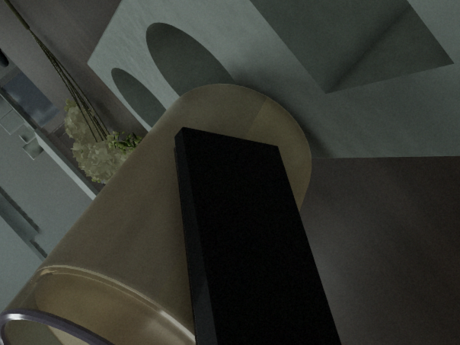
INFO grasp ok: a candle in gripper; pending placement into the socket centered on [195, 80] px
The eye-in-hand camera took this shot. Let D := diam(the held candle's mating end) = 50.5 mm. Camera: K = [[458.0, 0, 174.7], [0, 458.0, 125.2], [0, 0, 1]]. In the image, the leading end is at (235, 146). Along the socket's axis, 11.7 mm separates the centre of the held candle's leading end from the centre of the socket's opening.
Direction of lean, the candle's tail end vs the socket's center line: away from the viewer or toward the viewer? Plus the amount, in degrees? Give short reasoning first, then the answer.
If it were straight, the candle would be seen about 71° from end-on
It's seen about 43° from end-on
Its tail end leans 71 - 43 = 28° toward the viewer, so its leading end points away from the viewer
Answer: Toward, 28°

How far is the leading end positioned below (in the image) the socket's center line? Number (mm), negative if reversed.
26.3

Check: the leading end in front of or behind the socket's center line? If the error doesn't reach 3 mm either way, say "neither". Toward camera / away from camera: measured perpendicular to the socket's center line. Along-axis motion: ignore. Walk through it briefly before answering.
Leading end at (235, 146), socket at (195, 80)
Gap along the axis ≈ 11.7 mm
Pushed straight in, it lands at (258, 123)
Its miss has a component of 14.7 px toward the viewer
Scale that way ≈ 1.09 px/mm
Offset = 14.7 / 1.09 = 13.5 mm
Answer: In front

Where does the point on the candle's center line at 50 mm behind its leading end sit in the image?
(169, 265)

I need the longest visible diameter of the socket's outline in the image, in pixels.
142 px

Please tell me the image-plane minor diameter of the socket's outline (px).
52 px

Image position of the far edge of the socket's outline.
(182, 99)

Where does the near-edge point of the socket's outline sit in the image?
(212, 54)

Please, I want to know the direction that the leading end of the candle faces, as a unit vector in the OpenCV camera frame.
[0.43, -0.57, 0.70]

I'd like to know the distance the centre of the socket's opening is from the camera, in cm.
16.9 cm

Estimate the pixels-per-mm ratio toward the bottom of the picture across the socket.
2.7

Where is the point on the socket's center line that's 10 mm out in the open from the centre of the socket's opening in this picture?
(176, 98)

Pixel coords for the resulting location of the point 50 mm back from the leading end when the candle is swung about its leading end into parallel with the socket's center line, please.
(126, 260)
